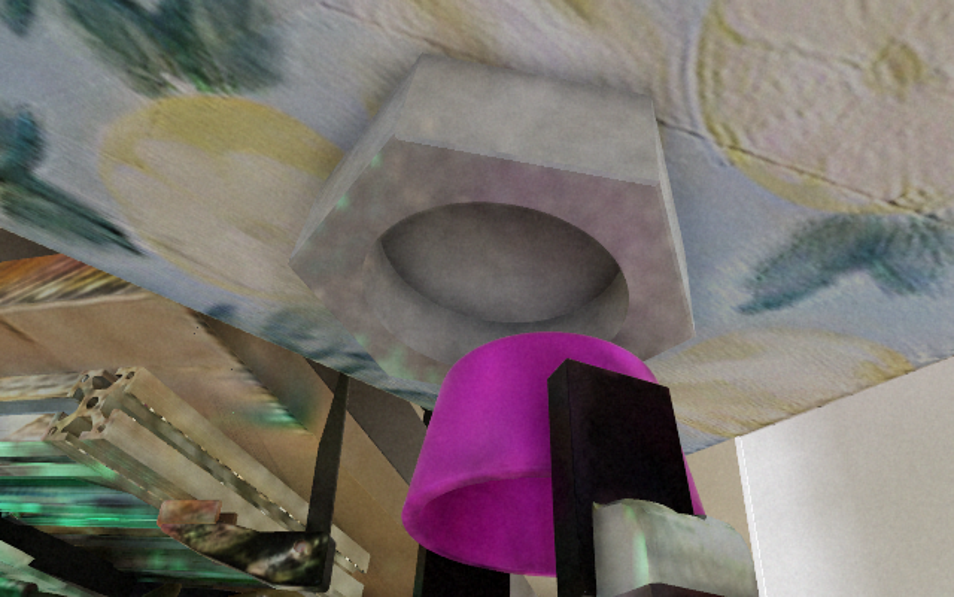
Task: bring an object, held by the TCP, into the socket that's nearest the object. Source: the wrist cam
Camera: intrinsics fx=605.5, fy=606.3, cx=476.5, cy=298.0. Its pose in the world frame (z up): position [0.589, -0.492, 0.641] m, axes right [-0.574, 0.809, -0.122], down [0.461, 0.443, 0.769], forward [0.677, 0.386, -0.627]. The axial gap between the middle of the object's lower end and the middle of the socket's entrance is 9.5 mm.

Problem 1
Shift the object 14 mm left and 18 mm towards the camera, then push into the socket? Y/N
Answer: No. Tilt the object's back end 3° left, pivoting on its leading end. Then make that move, and push it straight in.
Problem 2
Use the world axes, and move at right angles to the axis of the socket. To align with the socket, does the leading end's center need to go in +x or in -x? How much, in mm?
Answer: -x, 6 mm
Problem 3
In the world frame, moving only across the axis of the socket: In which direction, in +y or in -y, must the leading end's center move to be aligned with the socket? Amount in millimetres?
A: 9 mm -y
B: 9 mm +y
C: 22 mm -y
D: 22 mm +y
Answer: C
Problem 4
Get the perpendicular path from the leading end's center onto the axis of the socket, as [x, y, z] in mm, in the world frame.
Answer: [-5.9, -21.9, 0.0]
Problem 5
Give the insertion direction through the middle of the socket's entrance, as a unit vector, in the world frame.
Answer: [0.00, 0.00, -1.00]
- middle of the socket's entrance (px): (492, 302)
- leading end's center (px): (548, 386)
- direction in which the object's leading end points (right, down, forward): [0.06, -0.77, 0.64]
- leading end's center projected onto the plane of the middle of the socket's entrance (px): (550, 353)
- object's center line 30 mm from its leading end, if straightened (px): (541, 513)
